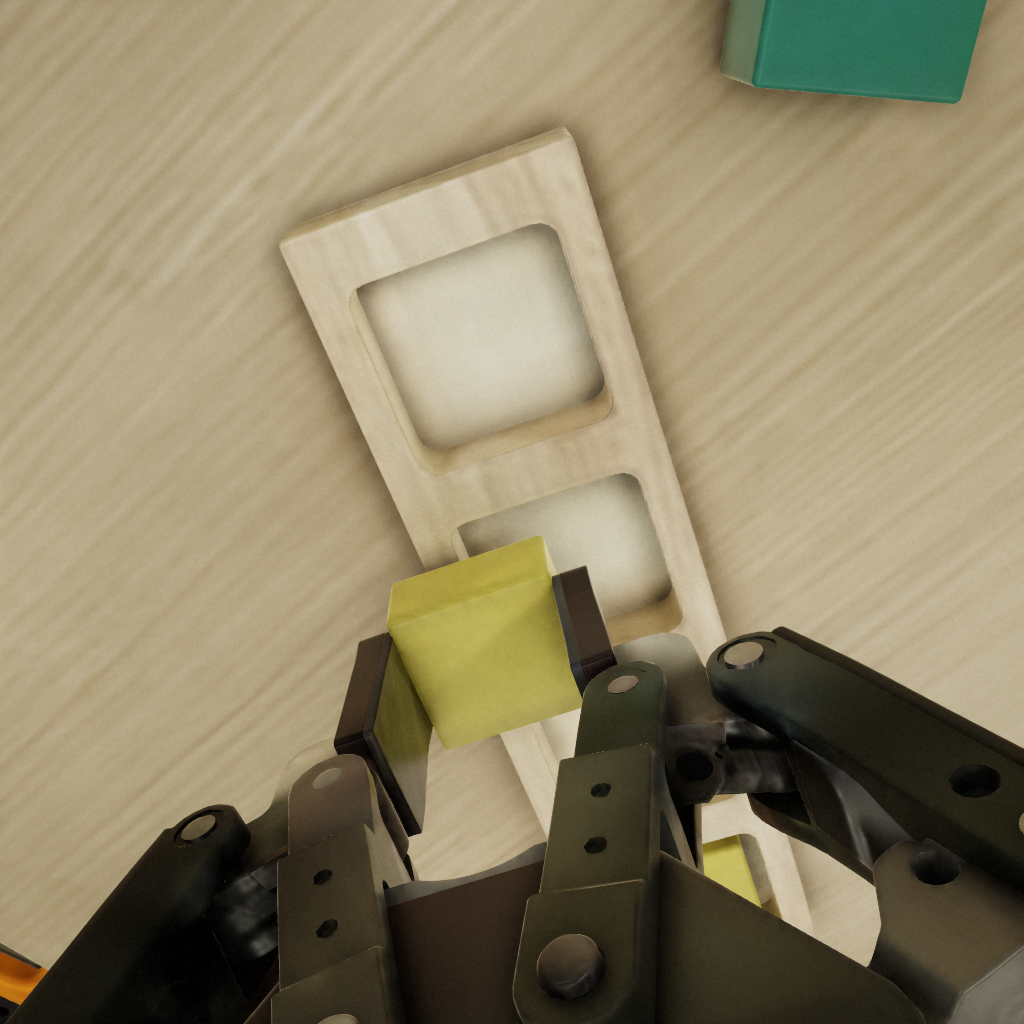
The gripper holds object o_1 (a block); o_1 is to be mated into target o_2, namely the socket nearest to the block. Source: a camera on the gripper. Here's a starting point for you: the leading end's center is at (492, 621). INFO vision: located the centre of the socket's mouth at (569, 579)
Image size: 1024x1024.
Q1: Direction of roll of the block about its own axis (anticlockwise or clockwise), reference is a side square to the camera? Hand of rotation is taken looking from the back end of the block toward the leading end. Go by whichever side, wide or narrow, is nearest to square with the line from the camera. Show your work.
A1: Across its leading end, its midline runs from (418, 645) to (566, 597)
Square to the camera, that would run from (413, 624) to (570, 618)
So it's rolled about 18° anticlockwise
Final answer: anticlockwise
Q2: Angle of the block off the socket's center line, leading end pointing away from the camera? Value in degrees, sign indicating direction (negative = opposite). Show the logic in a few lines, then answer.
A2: If it were straight, the block would be seen about 34° from end-on
It's seen about 30° from end-on
Its back end leans 34 - 30 = 4° nearer to the camera, so its leading end points further from the camera
Final answer: +4
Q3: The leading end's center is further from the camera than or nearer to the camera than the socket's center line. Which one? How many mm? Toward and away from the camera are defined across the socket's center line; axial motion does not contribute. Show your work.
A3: Leading end at (492, 621), socket at (569, 579)
Gap along the axis ≈ 4.9 mm
Pushed straight in, it lands at (491, 608)
Its miss has a component of 20.7 px further from the camera
Scale that way ≈ 4.12 px/mm
Offset = 20.7 / 4.12 = 5.0 mm
Final answer: further, 5.0 mm
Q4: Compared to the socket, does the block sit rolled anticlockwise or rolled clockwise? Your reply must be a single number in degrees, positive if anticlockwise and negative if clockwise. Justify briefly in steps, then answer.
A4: Across its leading end, its midline runs from (418, 645) to (566, 597)
Matched to the socket, that would run from (418, 645) to (566, 597)
So it's rolled about 0°
Final answer: 0
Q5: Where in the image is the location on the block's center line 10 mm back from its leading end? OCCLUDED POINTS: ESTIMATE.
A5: (493, 647)
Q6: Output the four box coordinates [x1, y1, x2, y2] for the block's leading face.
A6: [390, 531, 589, 704]
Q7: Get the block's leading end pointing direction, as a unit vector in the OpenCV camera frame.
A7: [-0.04, -0.41, 0.91]
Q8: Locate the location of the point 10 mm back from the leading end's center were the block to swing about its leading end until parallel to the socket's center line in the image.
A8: (493, 650)
